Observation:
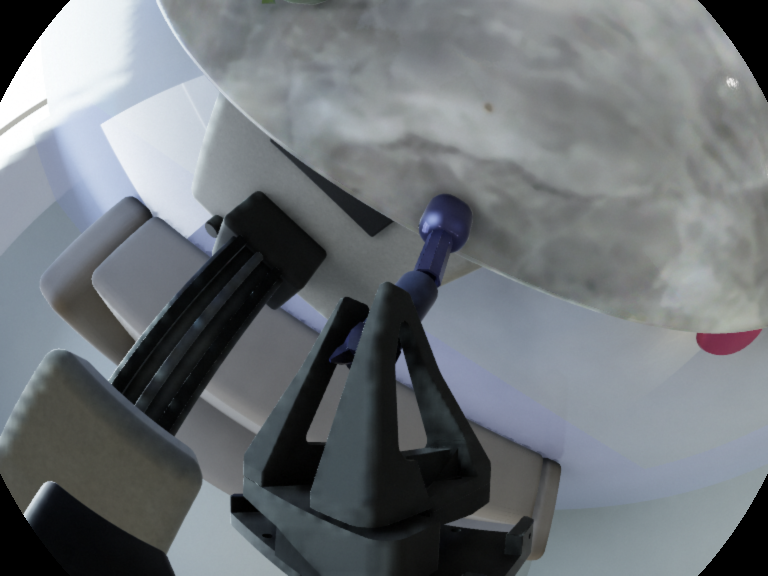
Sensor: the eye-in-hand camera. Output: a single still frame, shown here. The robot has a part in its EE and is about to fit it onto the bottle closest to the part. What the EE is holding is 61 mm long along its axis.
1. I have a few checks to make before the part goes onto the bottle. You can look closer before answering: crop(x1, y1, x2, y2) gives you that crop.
crop(360, 240, 460, 340)
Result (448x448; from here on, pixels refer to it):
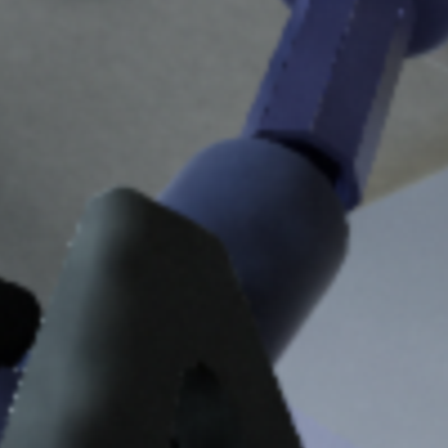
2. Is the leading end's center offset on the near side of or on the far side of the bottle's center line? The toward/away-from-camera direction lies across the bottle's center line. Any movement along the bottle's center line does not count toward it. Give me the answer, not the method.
near side
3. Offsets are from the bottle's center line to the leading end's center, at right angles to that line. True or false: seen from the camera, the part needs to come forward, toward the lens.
False
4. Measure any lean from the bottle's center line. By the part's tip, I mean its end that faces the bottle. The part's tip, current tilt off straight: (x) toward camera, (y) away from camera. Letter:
y
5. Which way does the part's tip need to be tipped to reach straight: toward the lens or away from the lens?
Toward the lens, by 11°.
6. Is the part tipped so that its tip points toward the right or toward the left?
Its tip points toward the right.
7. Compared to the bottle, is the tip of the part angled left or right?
Right.
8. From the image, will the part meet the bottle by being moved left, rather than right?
No
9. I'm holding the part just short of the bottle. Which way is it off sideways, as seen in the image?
Left.
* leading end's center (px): [261, 220]
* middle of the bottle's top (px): [294, 180]
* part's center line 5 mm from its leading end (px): [243, 243]
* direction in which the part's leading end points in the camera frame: [0.47, -0.49, 0.74]
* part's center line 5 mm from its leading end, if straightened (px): [248, 252]
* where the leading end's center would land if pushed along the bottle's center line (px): [285, 161]
